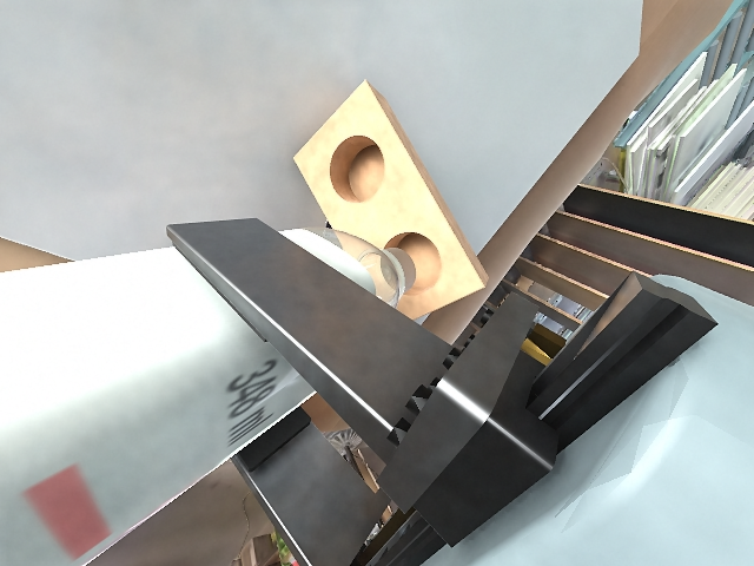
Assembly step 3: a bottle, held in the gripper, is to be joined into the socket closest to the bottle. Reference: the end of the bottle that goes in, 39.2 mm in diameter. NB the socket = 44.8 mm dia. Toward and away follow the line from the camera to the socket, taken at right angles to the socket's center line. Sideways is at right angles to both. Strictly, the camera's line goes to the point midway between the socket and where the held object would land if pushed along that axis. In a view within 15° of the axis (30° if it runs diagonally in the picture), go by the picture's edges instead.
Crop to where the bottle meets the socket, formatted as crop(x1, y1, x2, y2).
crop(160, 100, 540, 480)
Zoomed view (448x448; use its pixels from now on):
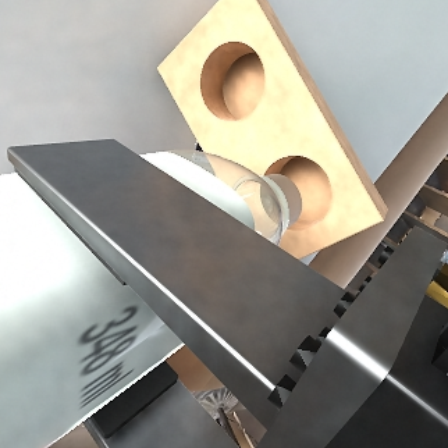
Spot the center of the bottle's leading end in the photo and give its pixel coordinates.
[277, 201]
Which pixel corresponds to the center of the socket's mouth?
[294, 193]
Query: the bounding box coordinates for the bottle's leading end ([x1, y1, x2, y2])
[254, 173, 302, 228]
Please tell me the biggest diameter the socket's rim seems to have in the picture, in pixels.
76
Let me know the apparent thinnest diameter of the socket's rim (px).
71
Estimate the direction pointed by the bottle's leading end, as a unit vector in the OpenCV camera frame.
[0.59, -0.26, 0.77]
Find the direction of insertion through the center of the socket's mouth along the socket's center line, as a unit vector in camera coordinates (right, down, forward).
[0.43, -0.21, 0.88]
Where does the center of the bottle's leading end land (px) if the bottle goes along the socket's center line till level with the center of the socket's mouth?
[281, 199]
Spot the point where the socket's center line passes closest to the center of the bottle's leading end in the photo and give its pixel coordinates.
[290, 195]
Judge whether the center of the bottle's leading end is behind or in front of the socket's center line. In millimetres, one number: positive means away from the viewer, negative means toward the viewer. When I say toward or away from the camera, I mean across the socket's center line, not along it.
9.2
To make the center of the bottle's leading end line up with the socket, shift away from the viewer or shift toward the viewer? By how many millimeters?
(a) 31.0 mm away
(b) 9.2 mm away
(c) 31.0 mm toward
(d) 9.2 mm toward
d
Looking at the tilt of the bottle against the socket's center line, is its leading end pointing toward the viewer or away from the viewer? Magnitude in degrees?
11° toward
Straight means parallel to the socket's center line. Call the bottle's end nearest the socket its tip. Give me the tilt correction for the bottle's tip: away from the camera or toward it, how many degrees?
Away from the camera, 11°
